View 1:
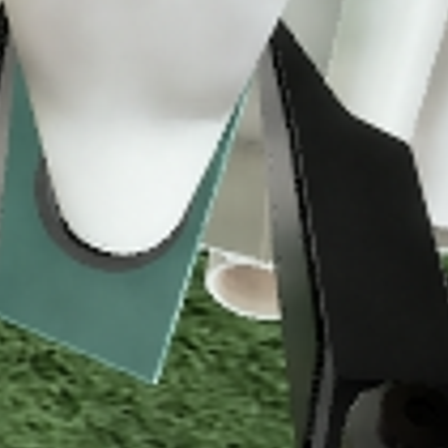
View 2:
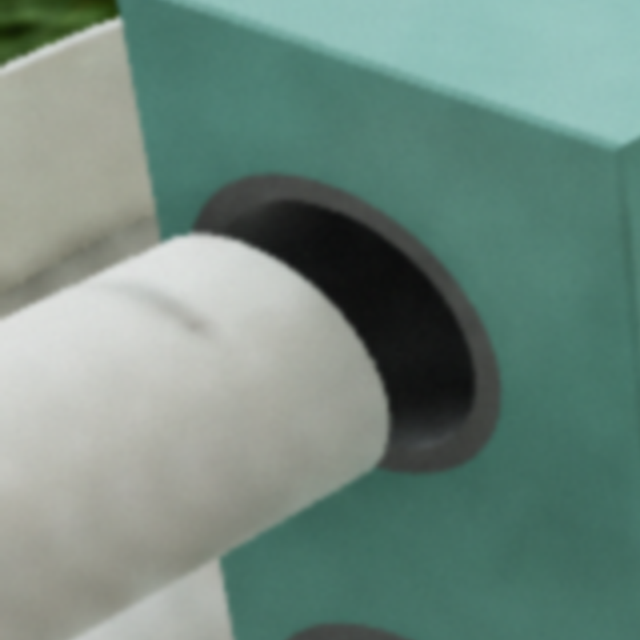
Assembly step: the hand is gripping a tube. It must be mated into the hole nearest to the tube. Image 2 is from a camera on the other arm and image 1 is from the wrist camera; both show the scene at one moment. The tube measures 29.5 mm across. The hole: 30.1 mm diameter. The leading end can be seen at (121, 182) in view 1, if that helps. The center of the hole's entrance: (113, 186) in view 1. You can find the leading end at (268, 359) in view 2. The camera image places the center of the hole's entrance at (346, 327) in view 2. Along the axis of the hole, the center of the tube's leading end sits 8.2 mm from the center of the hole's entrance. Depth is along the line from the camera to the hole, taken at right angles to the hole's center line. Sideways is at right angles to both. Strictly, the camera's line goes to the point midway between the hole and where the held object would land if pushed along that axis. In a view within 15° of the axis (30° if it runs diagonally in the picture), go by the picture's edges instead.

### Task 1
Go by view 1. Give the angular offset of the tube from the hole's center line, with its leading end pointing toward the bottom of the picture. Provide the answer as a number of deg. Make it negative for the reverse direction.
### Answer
0

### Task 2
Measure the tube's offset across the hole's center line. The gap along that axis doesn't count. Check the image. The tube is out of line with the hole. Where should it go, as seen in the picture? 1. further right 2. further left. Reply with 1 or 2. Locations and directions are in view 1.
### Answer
2

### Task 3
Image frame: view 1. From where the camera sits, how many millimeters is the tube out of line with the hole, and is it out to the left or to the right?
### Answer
2 mm, to the right
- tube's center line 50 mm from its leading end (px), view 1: (124, 145)
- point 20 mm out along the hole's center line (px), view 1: (108, 173)
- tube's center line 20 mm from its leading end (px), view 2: (101, 445)
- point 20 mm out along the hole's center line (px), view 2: (195, 410)
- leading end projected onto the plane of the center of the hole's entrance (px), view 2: (328, 326)
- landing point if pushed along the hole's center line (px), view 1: (122, 187)
